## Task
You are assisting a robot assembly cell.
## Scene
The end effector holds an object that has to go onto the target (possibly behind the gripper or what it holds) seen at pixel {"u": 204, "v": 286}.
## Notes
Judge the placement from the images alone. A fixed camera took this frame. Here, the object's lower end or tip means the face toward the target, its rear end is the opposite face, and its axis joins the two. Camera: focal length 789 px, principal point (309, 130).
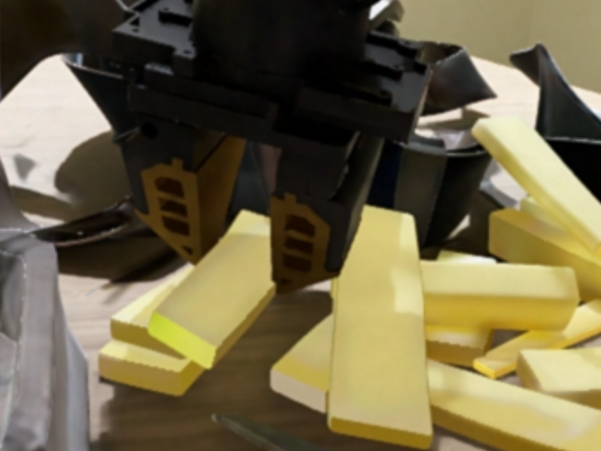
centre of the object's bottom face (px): (232, 290)
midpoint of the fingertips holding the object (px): (244, 271)
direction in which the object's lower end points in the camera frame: [-0.21, 0.92, 0.32]
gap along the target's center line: 7.3 mm
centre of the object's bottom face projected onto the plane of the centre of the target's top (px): (231, 308)
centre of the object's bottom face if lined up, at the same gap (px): (205, 269)
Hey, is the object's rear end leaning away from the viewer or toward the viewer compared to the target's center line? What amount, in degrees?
6 deg toward
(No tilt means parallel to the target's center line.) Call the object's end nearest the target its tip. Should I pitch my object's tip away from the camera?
No.
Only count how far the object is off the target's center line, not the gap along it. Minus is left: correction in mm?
-10.7 mm
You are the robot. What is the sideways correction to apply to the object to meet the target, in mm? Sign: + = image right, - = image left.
-10.7 mm
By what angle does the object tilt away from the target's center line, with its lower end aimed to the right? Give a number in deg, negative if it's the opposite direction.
-8
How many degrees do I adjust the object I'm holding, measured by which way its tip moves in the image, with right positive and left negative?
8°
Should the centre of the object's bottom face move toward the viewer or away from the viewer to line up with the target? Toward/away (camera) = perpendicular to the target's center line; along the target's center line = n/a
away
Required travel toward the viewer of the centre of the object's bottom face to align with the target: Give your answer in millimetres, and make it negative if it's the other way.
-18.4
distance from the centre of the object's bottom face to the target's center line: 21.3 mm
